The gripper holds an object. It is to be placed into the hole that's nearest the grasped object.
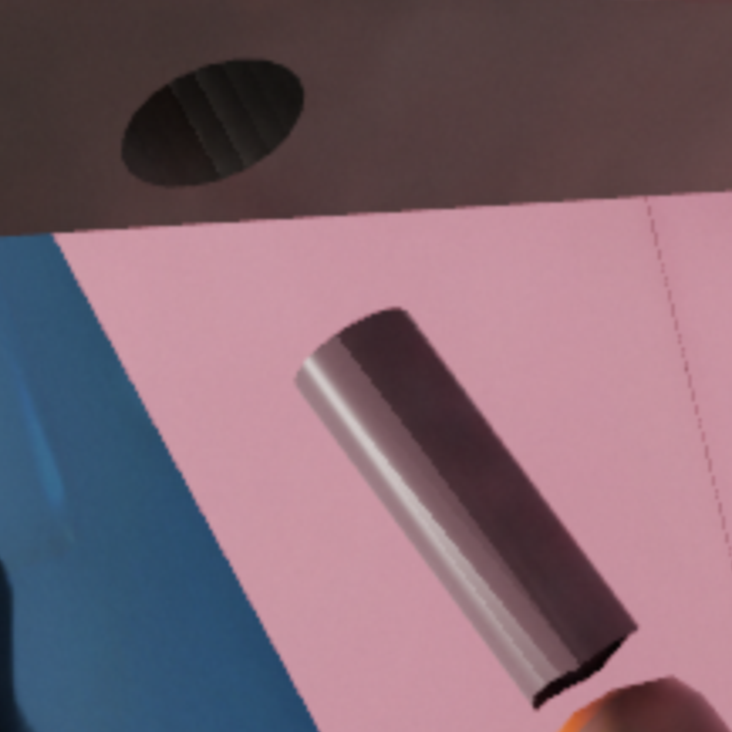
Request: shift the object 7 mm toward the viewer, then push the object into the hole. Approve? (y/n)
No. Swing the object's tail end 9° to the left and 5° toward the viewer, pivoting on its leading end. Then make that move, and guide it straight in.

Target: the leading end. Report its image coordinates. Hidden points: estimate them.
(350, 348)

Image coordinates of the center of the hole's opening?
(214, 125)

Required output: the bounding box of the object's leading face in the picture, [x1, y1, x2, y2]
[293, 303, 406, 391]

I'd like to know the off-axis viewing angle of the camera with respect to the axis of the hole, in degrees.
59°

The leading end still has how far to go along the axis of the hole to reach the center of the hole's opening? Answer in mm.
13 mm

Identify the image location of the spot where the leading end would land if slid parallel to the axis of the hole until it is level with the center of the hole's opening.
(255, 176)
